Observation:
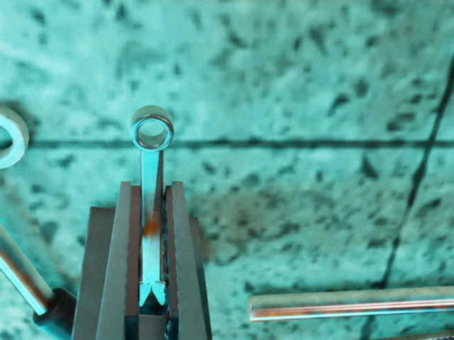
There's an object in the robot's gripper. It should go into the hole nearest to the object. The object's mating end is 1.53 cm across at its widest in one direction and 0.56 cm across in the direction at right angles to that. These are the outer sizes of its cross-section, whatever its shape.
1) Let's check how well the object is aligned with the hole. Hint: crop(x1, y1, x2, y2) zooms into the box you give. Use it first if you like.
crop(60, 180, 220, 340)
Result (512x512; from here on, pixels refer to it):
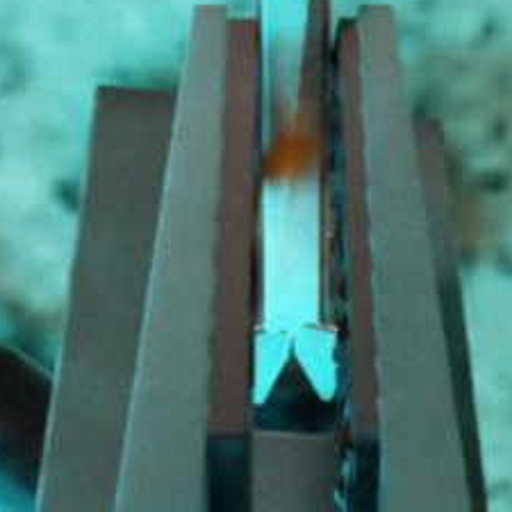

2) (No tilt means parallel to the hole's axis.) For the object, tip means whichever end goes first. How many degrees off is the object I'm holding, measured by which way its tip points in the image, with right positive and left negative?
9°

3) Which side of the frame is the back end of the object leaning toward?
Left

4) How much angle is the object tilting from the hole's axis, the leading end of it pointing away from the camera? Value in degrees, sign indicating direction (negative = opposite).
0

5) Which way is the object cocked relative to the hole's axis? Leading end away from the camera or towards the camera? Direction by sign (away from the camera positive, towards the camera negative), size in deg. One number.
0

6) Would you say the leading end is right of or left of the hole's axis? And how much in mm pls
3 mm left

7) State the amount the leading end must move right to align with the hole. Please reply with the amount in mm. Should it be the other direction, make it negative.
3

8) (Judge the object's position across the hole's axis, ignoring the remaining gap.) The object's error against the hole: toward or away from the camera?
Toward

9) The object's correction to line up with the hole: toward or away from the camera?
Away

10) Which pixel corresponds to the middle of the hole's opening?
(316, 412)

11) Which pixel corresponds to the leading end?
(292, 390)

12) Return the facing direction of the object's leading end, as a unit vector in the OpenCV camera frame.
[-0.08, 0.84, 0.54]

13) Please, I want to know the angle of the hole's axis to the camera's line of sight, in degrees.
42

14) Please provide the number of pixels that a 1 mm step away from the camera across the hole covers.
6.5

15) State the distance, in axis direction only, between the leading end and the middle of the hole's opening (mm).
5

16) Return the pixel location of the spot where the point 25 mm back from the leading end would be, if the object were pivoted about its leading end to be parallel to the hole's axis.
(327, 233)

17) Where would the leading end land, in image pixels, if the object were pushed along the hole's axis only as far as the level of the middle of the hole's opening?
(285, 421)
